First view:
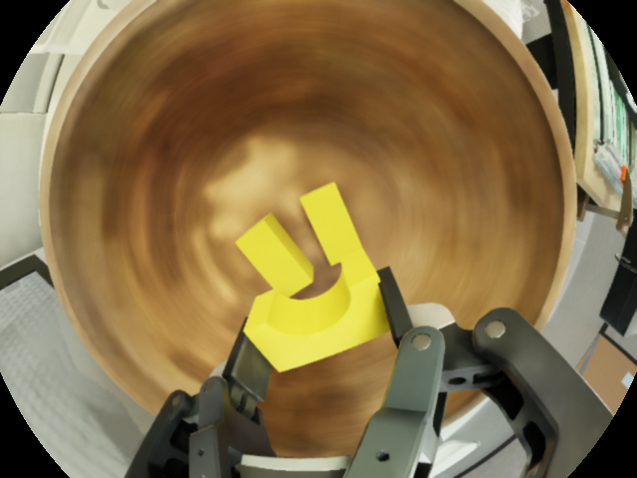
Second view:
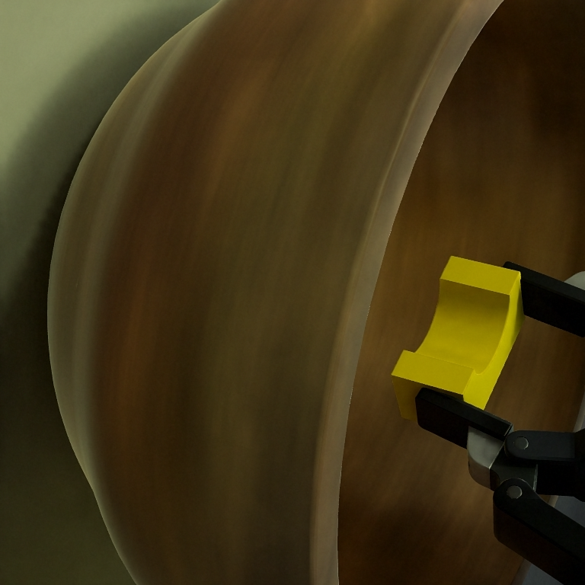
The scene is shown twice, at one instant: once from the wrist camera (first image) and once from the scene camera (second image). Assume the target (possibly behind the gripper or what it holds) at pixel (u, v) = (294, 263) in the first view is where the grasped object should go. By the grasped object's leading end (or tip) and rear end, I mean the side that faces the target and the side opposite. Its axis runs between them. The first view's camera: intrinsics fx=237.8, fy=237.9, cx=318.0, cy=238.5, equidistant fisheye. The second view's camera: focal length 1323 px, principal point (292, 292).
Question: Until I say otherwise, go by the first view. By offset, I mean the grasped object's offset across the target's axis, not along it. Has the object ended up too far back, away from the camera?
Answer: Yes
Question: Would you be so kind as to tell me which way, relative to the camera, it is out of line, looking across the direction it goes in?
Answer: Away from the camera
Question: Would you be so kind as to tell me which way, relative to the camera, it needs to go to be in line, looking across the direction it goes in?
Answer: Toward the camera
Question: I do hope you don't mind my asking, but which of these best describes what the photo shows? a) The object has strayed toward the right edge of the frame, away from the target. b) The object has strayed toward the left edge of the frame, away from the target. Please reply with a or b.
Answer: a
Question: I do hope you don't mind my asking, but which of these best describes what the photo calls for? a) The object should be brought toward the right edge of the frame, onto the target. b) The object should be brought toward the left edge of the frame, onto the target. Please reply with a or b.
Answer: b
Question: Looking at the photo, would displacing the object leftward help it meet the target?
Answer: Yes
